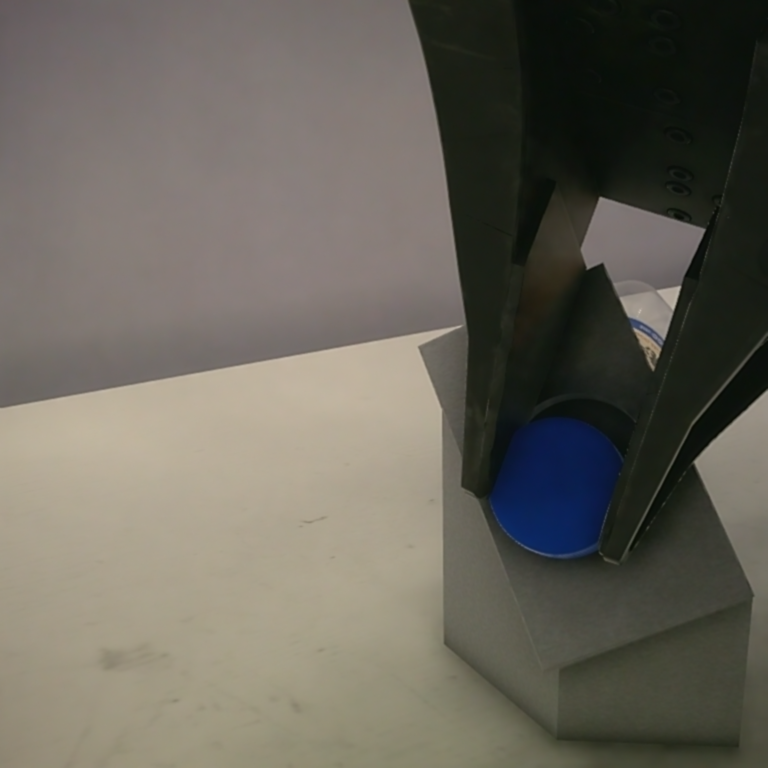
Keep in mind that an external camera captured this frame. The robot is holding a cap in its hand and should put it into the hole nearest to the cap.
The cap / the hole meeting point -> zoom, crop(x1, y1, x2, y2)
crop(378, 280, 768, 670)
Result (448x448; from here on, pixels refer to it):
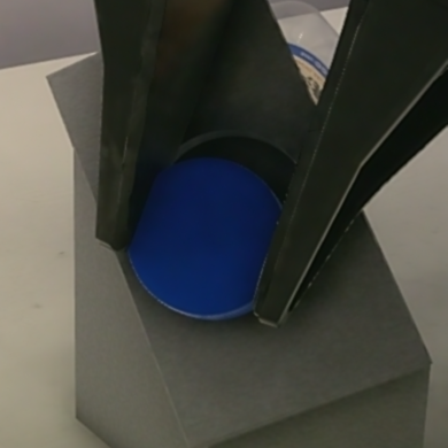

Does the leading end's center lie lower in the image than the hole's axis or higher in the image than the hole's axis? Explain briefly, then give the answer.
Leading end at (212, 241), hole at (227, 211)
Gap along the axis ≈ 1.5 mm
Pushed straight in, it lands at (213, 242)
Its miss has a component of 30.6 px down in the image
Scale that way ≈ 4.97 px/mm
Offset = 30.6 / 4.97 = 6.2 mm
So: Lower

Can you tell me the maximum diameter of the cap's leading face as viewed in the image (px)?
155 px

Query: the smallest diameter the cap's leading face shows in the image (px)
153 px

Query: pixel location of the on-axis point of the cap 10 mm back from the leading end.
(205, 236)

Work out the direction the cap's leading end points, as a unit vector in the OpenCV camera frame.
[0.31, 0.21, 0.93]
